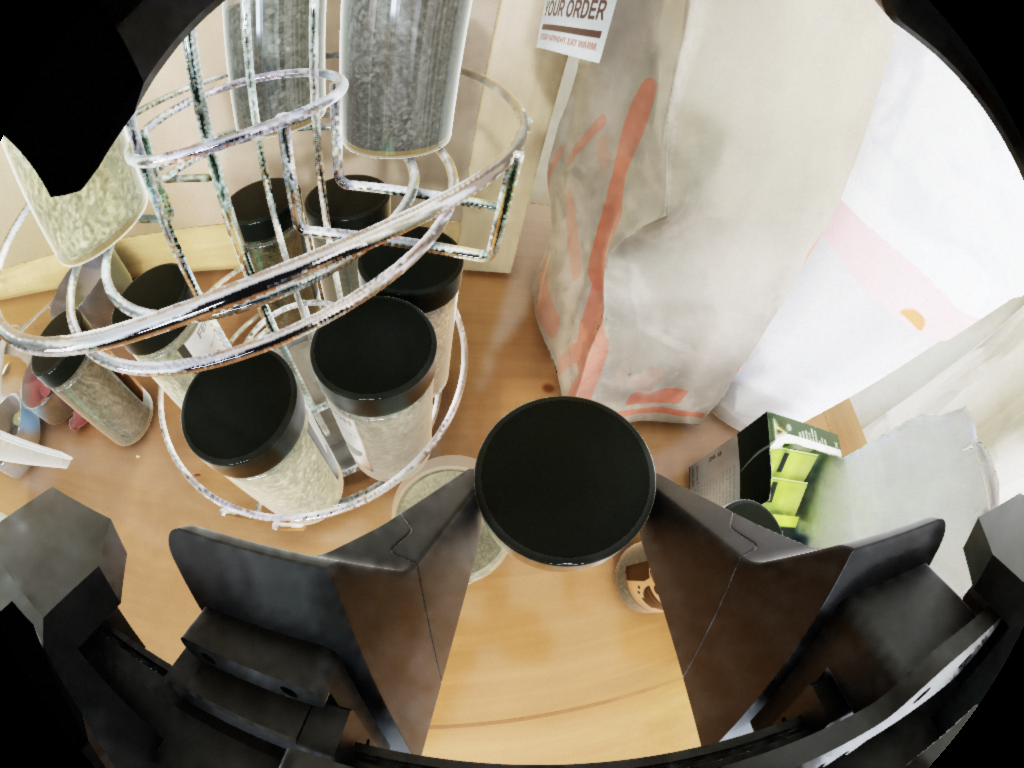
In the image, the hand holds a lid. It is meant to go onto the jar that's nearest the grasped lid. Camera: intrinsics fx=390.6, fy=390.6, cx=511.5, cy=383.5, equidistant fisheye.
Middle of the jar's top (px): [453, 522]
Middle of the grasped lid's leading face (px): [562, 489]
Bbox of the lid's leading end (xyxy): [478, 416, 643, 572]
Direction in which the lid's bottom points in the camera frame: [0.02, 0.56, 0.83]
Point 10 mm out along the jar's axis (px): [455, 516]
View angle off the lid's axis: 20°
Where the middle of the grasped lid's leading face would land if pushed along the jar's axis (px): [528, 519]
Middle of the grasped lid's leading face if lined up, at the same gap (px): [462, 493]
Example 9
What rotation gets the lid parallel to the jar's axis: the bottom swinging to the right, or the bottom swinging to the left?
Left
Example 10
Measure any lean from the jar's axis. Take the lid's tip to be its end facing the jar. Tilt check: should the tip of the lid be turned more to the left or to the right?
left
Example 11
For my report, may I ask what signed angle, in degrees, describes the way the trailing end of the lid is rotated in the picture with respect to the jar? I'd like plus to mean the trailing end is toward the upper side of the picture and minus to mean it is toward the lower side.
+3°
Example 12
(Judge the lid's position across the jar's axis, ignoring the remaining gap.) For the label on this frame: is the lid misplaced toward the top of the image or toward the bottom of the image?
Top
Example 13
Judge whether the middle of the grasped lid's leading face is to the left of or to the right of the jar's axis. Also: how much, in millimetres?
26.3 mm right
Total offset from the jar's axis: 26.4 mm
